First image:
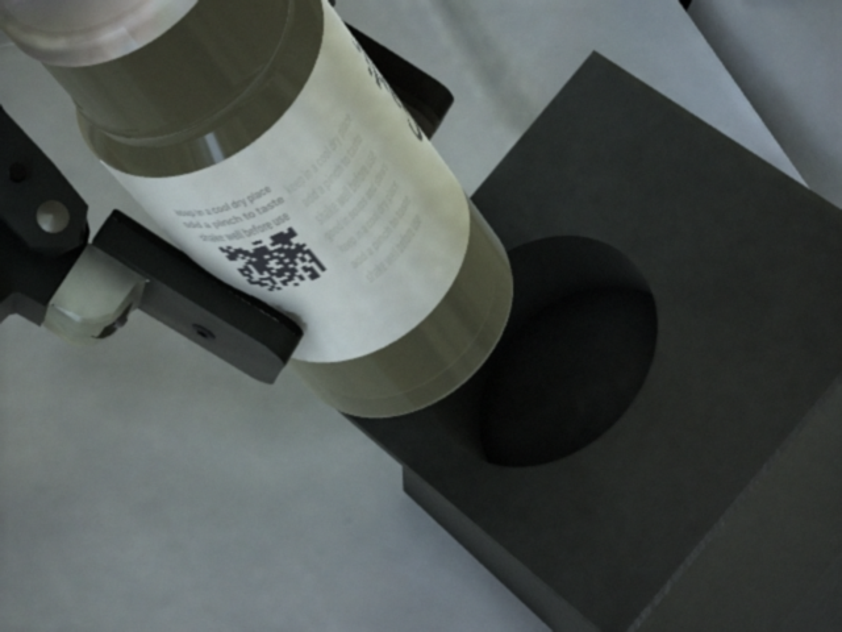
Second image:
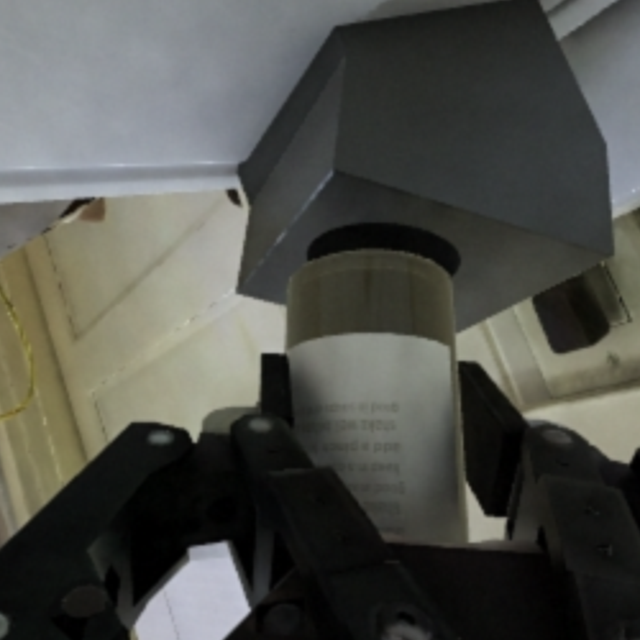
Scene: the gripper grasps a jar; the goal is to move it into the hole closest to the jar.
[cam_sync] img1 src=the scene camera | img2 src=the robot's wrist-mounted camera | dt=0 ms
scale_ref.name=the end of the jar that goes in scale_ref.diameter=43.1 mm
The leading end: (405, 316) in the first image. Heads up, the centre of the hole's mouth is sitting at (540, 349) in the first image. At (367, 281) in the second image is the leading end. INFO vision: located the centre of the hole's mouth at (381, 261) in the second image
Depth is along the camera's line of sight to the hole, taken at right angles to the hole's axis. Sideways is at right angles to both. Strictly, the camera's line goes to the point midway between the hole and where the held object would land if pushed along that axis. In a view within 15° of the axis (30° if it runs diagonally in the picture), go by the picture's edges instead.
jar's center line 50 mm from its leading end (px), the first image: (281, 163)
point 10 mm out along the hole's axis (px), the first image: (515, 325)
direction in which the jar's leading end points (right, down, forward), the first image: [0.40, 0.50, 0.77]
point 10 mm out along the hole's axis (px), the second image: (379, 291)
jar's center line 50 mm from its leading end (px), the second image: (370, 470)
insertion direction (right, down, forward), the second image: [0.15, -0.92, 0.37]
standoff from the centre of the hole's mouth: 16.1 mm
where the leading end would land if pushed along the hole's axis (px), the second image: (371, 229)
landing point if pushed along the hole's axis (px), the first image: (446, 354)

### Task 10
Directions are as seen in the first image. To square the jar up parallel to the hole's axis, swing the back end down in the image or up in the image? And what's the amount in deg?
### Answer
down, 6°

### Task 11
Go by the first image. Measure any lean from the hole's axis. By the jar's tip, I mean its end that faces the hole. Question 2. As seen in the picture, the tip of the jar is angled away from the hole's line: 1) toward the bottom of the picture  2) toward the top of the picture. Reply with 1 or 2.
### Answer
1

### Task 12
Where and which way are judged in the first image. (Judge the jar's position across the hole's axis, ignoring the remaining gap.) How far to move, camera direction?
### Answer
14.7 mm toward the camera.

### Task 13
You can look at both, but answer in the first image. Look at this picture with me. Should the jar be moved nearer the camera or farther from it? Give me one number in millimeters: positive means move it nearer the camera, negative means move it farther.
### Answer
+14.7 mm
